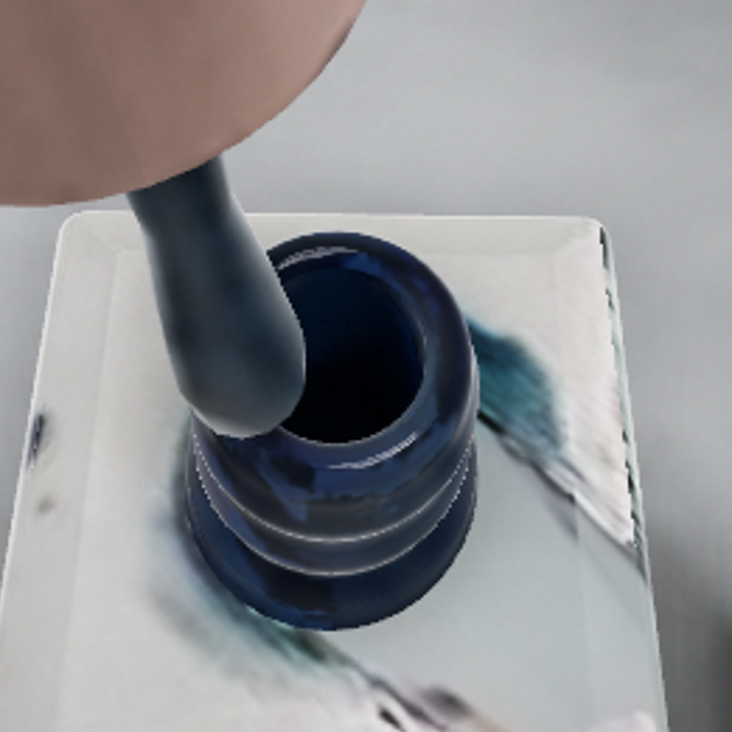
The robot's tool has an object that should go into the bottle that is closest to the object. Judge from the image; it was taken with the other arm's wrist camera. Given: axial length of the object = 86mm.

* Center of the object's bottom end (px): (252, 393)
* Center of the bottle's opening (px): (336, 344)
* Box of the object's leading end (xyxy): [194, 338, 310, 451]
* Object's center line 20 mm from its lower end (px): (136, 69)
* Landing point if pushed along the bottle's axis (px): (255, 447)
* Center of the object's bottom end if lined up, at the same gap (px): (337, 287)
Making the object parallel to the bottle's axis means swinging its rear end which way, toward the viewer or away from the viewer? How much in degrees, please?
Toward, 1.4°
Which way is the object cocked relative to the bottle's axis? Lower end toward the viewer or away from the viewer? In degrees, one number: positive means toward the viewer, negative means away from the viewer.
1.4
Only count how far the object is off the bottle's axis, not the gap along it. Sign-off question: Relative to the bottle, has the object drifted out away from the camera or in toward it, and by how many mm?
In toward the camera, 4 mm
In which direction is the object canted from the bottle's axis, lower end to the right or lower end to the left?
Right
